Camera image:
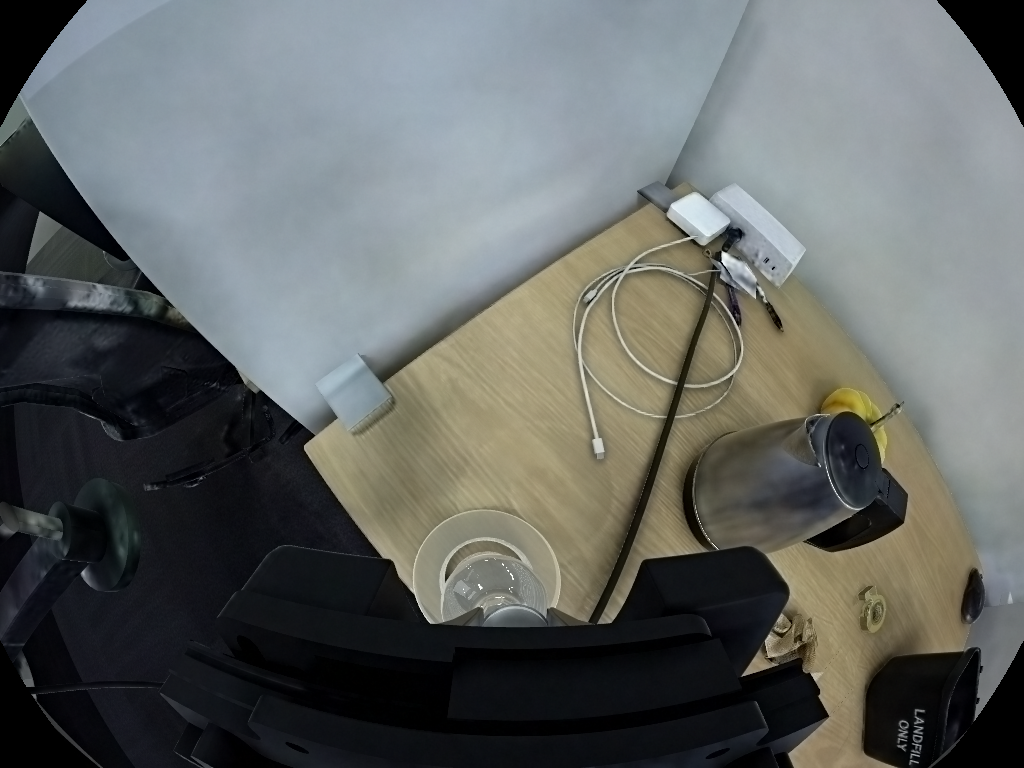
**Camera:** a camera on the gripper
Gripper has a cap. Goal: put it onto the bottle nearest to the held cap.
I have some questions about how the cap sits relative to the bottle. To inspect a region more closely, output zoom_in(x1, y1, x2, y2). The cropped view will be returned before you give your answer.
zoom_in(450, 550, 590, 690)
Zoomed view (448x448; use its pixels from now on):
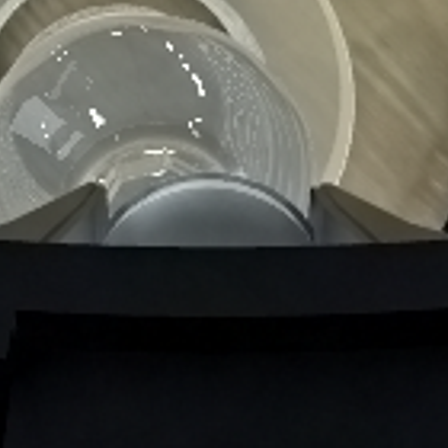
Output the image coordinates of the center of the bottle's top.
[162, 230]
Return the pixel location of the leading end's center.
[208, 284]
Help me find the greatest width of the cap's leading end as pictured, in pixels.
240 px
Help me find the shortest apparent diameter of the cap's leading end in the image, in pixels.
220 px
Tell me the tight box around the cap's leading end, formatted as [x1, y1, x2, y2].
[88, 172, 327, 393]
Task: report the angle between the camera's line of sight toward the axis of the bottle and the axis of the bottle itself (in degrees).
12 degrees
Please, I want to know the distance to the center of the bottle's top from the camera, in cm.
19.5 cm
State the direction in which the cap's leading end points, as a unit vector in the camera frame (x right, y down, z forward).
[0.01, 0.48, 0.88]
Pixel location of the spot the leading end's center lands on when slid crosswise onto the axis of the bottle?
[182, 282]
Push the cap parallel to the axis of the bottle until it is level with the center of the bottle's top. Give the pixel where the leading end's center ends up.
[183, 231]
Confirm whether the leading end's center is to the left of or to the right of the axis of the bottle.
right
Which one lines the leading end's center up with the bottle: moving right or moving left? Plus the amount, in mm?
left, 3.0 mm
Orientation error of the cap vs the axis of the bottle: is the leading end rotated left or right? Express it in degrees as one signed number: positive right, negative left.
6
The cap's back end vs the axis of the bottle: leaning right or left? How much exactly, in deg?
left, 6 degrees
